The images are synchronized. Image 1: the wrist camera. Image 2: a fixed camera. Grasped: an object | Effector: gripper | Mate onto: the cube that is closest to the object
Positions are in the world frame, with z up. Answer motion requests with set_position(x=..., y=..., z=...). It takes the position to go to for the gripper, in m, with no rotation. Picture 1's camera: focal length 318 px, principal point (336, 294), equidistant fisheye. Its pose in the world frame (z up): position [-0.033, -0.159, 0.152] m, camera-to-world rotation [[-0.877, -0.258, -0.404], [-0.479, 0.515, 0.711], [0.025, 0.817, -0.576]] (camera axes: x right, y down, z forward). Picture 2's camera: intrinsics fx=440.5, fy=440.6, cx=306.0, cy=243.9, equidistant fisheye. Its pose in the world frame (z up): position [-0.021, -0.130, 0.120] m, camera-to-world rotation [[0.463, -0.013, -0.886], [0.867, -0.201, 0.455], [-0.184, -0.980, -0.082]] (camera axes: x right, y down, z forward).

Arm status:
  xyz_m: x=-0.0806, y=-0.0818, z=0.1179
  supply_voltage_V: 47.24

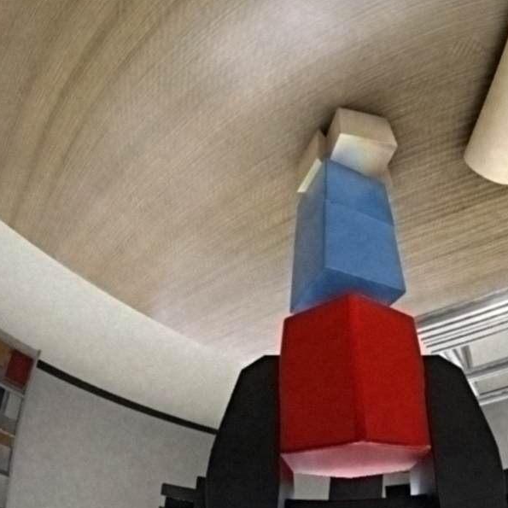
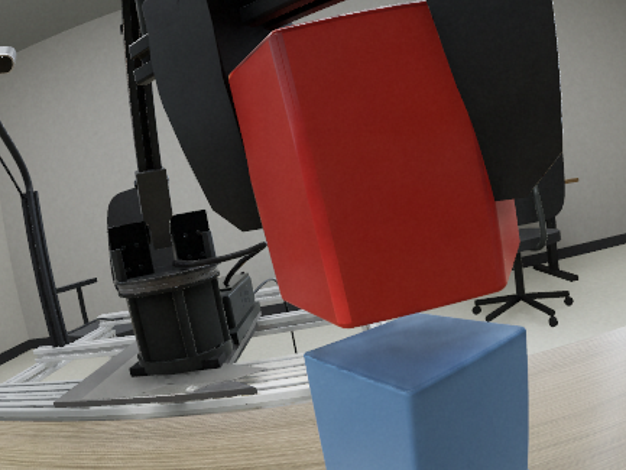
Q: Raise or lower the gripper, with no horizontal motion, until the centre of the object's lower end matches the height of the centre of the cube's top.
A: set_position(x=-0.0806, y=-0.0818, z=0.1060)

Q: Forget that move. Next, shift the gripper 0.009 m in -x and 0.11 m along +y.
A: set_position(x=-0.0896, y=0.0282, z=0.1179)
